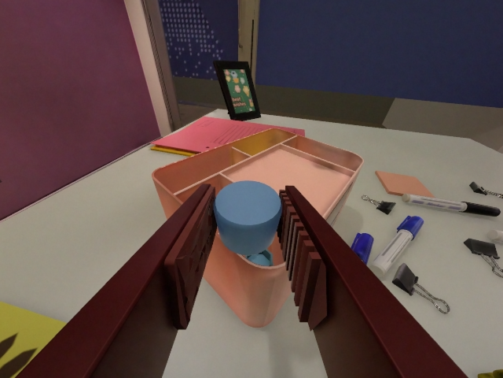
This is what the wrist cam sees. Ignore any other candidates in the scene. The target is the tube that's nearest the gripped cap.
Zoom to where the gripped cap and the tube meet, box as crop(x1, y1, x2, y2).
crop(110, 120, 310, 320)
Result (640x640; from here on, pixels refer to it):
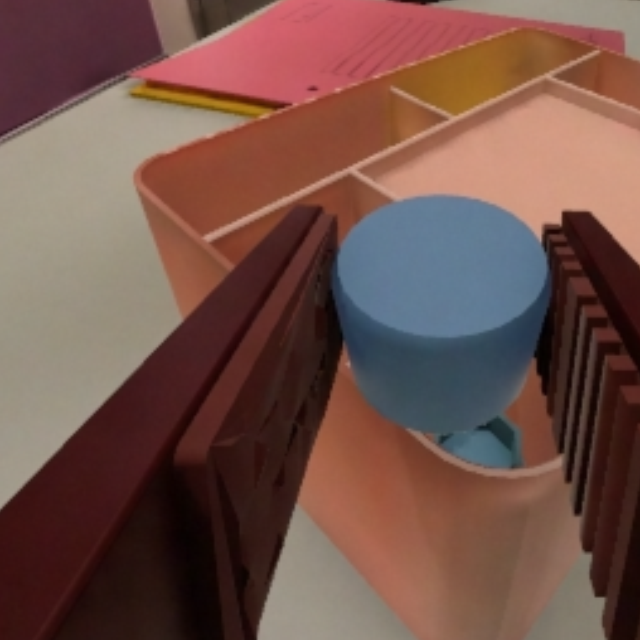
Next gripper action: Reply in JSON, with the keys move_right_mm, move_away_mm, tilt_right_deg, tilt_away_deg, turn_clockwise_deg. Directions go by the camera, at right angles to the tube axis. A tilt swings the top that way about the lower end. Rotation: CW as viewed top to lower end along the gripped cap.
{"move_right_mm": 8.2, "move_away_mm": 13.5, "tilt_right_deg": 1, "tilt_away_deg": 1, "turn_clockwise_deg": 0}
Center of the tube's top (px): [477, 443]
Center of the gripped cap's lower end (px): [440, 360]
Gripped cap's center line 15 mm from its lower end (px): [442, 289]
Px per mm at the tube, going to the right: 4.6
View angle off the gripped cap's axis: 37°
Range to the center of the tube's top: 12.8 cm
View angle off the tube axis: 31°
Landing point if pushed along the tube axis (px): [431, 500]
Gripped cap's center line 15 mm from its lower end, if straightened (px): [444, 287]
